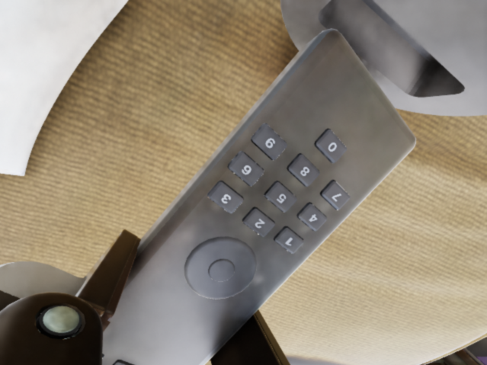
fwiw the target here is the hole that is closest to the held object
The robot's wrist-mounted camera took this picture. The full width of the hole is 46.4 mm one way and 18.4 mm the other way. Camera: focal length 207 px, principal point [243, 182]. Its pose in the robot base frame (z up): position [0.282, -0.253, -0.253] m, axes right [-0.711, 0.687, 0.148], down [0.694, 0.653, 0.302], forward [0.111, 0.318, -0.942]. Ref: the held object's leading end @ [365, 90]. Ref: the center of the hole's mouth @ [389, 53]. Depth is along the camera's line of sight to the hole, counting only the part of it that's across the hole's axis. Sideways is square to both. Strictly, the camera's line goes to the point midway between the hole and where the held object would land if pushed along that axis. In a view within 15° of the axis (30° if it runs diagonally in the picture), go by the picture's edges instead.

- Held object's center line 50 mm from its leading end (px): [256, 211]
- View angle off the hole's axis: 61°
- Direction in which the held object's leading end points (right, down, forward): [0.66, -0.75, -0.10]
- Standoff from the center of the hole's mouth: 0.0114 m
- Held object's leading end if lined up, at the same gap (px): [365, 90]
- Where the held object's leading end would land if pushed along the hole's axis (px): [388, 54]

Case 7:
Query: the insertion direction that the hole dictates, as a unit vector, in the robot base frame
[-0.96, -0.29, 0.00]

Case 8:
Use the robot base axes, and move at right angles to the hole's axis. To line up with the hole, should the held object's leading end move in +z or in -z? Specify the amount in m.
+z, 0.0002 m

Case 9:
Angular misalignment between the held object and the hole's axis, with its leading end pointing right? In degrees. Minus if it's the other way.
10

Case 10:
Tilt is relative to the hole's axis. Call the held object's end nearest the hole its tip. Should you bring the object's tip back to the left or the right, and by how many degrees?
The left, 10°

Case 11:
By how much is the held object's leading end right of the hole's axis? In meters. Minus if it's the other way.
0.0000

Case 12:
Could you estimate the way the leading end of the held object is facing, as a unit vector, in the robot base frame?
[-1.00, -0.07, -0.04]

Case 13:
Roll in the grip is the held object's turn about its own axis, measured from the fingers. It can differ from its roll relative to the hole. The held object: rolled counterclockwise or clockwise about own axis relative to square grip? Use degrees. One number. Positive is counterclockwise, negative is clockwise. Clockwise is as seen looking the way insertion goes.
1

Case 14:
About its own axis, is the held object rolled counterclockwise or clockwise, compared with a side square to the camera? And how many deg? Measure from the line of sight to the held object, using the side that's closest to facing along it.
Clockwise, 26°

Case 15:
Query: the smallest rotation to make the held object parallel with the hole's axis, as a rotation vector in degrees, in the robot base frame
[-1, 2, 13]

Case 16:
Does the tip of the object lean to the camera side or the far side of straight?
It leans to the far side, by 9°.

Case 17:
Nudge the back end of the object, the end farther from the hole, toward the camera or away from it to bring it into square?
Away from it
